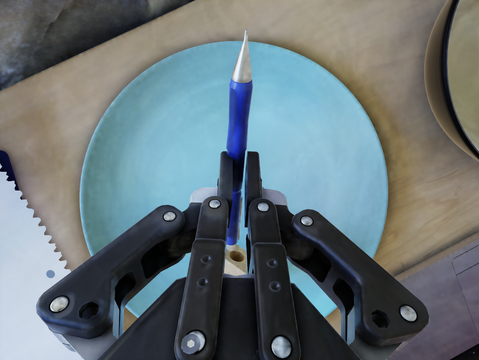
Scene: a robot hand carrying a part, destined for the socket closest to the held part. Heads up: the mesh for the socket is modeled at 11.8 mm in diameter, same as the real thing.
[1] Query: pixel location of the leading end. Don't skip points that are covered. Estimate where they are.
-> [230, 247]

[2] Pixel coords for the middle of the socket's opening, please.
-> [236, 256]

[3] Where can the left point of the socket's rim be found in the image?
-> [229, 253]

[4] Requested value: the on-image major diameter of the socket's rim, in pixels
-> 16 px

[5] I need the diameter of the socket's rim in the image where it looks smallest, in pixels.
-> 10 px

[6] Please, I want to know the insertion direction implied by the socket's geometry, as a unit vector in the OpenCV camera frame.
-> [-0.29, 0.86, 0.43]

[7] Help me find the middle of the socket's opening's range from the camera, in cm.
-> 24.1 cm

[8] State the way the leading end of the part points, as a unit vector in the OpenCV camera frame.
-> [-0.06, 0.75, 0.66]

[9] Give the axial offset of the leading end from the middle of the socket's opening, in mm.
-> 11.1 mm

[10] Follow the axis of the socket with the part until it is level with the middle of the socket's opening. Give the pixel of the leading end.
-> [226, 259]

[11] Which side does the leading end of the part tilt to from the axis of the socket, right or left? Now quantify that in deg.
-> Right, 9.4°

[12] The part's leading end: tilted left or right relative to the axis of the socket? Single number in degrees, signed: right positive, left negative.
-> 9.4

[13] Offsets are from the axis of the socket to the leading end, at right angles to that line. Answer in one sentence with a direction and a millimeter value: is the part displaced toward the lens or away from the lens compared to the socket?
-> It is displaced 7.6 mm toward the lens.

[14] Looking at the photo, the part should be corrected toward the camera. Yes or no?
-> No

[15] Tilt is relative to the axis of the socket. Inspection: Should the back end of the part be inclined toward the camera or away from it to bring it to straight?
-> The back end should be inclined 17.5° away from the camera.

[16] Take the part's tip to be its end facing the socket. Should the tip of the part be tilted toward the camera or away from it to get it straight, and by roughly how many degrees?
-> Toward the camera, 17.5°
